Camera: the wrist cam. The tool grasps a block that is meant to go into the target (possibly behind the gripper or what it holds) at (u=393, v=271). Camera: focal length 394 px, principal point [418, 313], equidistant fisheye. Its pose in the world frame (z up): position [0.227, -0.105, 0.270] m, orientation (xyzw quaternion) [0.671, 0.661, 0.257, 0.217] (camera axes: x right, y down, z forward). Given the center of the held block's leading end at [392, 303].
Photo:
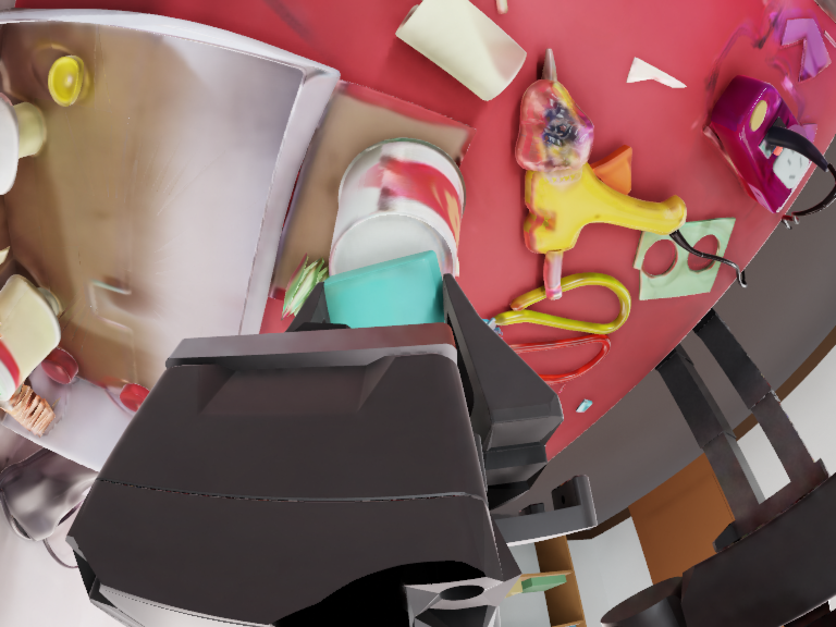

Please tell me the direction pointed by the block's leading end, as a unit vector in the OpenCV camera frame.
[-0.05, -0.53, 0.85]
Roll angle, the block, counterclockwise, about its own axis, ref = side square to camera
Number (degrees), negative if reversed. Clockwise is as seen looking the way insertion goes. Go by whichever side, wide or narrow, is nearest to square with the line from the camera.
17
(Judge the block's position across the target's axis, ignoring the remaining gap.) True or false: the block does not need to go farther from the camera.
True
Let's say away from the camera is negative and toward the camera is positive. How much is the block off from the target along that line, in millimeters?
-14.4 mm
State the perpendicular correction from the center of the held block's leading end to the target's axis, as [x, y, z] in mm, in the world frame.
[-14.4, 0.8, 0.0]
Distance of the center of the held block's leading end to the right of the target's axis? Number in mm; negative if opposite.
-0.4
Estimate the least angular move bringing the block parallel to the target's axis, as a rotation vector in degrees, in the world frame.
[-1, 7, 0]
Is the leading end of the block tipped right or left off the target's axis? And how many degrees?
Right, 1 degree
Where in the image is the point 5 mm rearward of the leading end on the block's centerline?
[392, 310]
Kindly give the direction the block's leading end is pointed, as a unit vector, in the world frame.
[0.12, 0.01, -0.99]
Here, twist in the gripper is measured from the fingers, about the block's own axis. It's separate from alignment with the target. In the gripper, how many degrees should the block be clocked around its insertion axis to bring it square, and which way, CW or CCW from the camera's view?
11° CW
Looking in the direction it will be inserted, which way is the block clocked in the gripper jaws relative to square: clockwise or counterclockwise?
Counterclockwise
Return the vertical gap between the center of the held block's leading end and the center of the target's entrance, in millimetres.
2.8 mm
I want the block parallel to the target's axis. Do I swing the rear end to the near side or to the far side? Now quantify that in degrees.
Far side, 7 degrees
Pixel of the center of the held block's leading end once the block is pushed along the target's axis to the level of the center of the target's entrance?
[392, 299]
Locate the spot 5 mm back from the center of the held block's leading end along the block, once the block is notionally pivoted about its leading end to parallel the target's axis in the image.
[392, 311]
